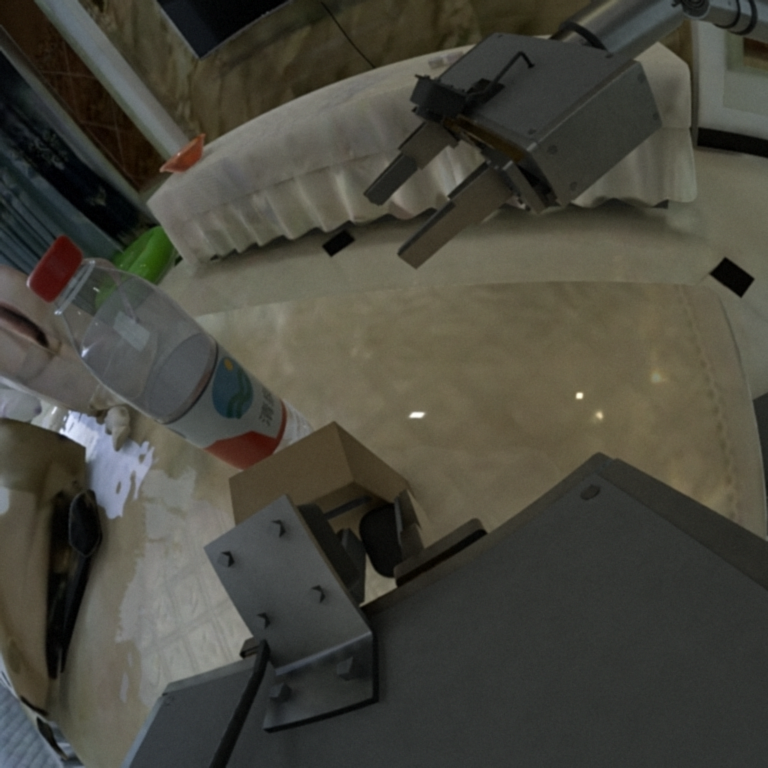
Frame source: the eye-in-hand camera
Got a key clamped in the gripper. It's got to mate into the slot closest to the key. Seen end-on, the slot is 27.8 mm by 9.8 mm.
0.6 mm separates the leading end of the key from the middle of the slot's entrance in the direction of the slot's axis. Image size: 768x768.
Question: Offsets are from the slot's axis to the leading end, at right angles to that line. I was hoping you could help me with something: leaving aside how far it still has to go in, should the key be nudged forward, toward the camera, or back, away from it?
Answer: forward

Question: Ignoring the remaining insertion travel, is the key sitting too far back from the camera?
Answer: Yes.

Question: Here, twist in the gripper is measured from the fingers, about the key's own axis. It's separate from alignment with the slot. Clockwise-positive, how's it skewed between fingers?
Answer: +12°

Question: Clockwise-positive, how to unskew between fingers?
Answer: -12°

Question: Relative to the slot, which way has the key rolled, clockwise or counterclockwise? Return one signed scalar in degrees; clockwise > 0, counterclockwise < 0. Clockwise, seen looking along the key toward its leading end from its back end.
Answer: 11

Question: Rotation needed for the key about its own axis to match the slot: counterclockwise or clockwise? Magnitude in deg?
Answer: Counterclockwise, 11°

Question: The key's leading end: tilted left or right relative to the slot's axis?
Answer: Left

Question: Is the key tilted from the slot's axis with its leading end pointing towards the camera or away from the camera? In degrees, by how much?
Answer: Away, 2°

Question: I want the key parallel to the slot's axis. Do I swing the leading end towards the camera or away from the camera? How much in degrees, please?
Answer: Towards, 2°

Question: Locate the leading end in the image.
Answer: [378, 508]

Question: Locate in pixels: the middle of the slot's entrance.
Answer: [338, 511]

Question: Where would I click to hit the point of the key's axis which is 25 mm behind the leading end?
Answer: [397, 553]

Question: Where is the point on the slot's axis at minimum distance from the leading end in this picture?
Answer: [338, 512]

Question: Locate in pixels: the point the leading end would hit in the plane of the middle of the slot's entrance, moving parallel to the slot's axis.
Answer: [377, 507]

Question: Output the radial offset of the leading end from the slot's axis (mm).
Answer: 21.5 mm
